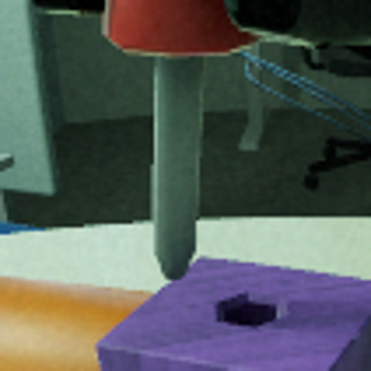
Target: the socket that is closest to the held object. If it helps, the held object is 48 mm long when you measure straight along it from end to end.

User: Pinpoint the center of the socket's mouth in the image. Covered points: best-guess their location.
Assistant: (251, 308)
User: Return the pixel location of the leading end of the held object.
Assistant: (174, 277)
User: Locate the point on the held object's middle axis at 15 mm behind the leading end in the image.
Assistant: (177, 137)
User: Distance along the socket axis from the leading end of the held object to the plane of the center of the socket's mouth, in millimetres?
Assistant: 3.5 mm
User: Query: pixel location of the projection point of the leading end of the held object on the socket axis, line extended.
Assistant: (249, 278)
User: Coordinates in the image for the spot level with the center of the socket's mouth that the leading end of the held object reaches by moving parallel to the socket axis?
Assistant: (177, 307)
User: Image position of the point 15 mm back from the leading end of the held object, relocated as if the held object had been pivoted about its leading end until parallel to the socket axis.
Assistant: (158, 136)
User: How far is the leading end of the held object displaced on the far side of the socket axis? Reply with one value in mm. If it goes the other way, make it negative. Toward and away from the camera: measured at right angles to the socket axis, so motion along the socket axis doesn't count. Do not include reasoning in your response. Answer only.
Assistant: 2.1
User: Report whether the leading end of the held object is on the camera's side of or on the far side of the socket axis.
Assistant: Far side
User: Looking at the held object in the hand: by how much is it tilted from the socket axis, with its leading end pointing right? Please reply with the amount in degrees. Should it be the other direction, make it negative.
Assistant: -6.5
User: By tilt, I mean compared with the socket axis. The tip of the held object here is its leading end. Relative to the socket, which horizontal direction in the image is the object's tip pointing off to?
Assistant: Left
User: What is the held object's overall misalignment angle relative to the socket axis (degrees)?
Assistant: 6.9
